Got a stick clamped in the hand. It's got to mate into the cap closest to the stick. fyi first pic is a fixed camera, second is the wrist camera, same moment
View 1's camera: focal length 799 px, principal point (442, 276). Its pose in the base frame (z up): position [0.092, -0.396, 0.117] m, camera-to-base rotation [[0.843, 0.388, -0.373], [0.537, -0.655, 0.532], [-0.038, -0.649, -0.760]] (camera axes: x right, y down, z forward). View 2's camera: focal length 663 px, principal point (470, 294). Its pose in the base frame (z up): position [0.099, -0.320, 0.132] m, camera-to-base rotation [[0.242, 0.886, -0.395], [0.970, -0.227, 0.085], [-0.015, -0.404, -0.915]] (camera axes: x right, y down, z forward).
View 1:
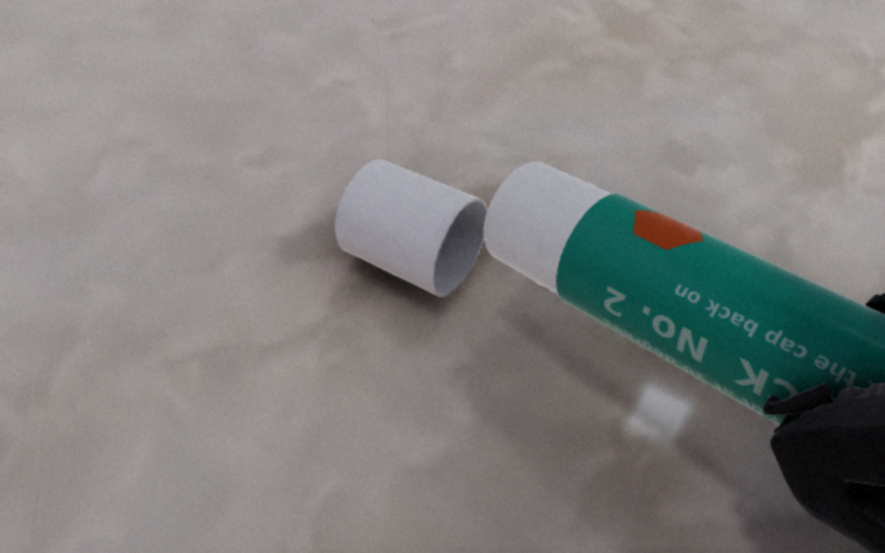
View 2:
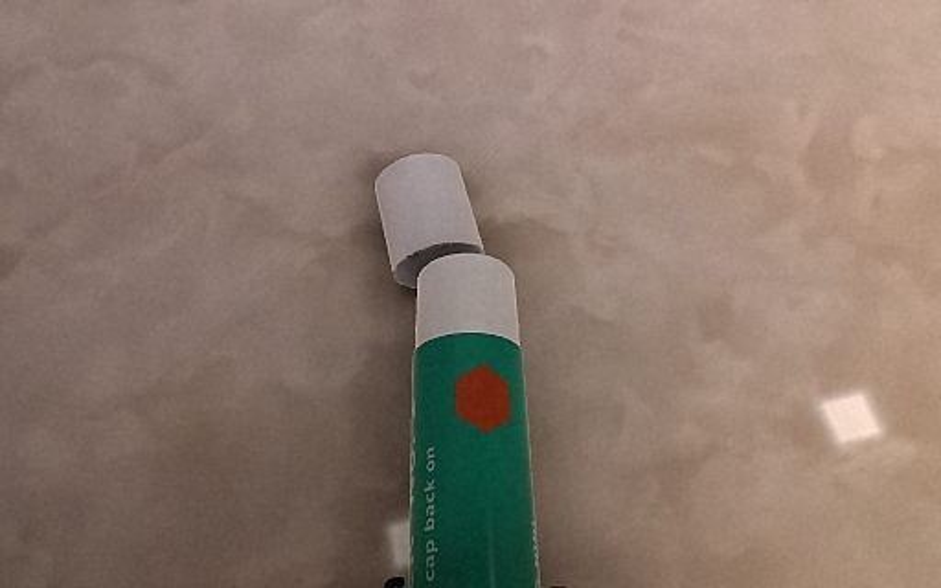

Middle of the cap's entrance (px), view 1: (460, 248)
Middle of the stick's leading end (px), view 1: (518, 210)
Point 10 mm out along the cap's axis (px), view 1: (508, 269)
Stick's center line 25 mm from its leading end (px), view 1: (642, 274)
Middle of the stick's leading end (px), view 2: (465, 279)
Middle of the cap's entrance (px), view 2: (439, 266)
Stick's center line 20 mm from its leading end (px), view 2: (468, 379)
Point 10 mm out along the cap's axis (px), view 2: (450, 309)
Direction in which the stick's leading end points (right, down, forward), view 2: [-0.03, -0.86, 0.52]
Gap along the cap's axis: 9.6 mm
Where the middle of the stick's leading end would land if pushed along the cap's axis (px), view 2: (453, 235)
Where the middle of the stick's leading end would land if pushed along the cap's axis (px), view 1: (470, 190)
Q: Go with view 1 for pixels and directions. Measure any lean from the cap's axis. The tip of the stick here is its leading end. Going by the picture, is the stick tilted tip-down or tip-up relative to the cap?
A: tip-up
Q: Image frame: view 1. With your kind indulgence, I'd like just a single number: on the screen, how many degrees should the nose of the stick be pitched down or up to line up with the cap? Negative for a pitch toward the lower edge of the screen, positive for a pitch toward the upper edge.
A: -5°
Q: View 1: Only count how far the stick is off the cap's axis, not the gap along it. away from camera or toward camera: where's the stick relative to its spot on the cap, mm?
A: toward camera, 6.7 mm
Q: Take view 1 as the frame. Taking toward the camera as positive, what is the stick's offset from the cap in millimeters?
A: 6.7 mm
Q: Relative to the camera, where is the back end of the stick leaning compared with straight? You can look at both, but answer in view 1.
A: Toward the camera
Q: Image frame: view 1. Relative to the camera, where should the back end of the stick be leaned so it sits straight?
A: Away from the camera
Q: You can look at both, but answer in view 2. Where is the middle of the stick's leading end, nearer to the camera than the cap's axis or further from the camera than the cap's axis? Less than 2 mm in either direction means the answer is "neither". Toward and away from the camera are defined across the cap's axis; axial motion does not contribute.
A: Nearer
